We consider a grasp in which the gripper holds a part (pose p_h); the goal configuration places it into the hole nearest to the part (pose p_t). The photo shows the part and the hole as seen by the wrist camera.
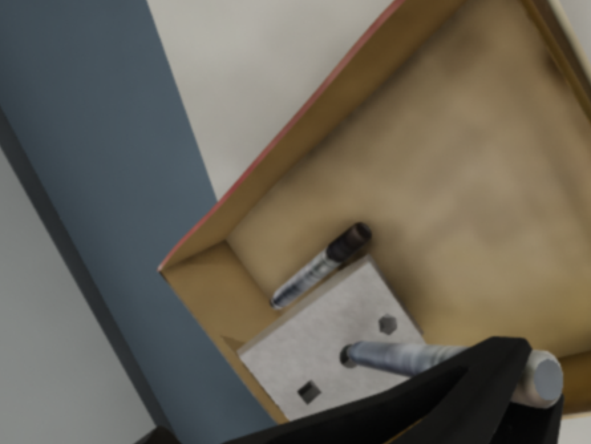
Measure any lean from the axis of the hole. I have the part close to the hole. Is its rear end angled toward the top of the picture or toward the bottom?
Top
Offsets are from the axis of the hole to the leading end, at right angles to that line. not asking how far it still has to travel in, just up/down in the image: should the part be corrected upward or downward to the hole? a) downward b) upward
a
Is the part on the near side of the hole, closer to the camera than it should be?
Yes
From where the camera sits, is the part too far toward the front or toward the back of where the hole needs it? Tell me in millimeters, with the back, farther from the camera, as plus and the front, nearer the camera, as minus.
-2.6 mm
